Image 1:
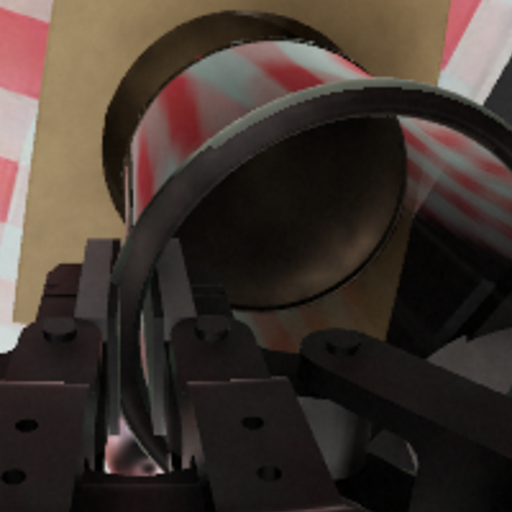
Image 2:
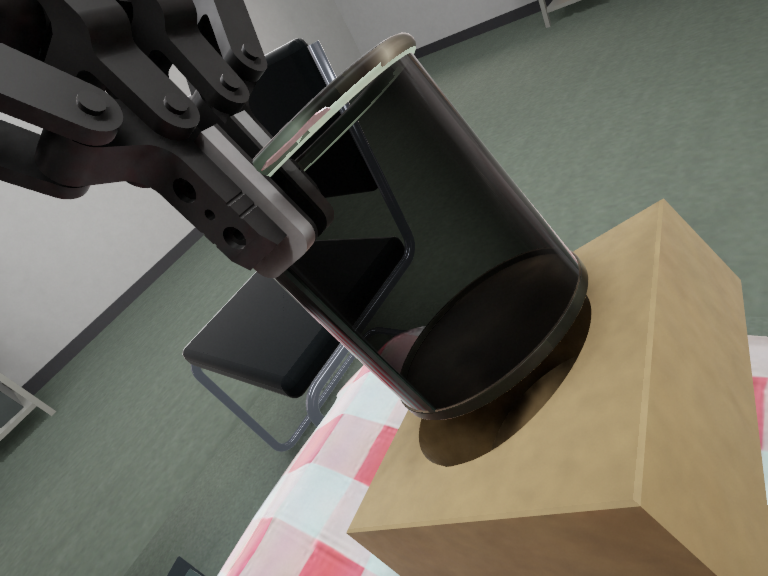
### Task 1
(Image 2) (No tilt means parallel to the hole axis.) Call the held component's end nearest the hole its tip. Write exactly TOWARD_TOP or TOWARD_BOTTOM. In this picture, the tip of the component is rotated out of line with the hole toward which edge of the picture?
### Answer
TOWARD_BOTTOM
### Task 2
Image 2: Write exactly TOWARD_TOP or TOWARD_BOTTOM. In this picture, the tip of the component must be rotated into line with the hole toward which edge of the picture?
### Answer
TOWARD_TOP
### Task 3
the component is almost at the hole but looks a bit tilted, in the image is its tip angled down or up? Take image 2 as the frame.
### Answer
its tip is angled down.
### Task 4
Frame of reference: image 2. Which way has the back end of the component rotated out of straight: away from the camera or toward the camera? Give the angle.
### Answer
Toward the camera, 5°
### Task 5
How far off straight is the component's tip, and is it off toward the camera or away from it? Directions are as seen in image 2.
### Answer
5°, away from the camera
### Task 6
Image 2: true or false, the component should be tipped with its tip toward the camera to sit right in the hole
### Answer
true
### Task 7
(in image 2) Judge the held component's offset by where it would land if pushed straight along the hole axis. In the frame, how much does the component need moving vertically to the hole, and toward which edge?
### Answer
8.2 mm, toward the bottom edge
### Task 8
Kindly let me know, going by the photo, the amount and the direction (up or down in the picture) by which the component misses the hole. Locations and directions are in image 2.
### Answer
Up, 8.2 mm
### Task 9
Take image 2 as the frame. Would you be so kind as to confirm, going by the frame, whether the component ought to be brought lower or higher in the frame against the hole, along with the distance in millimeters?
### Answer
Lower, 8.2 mm
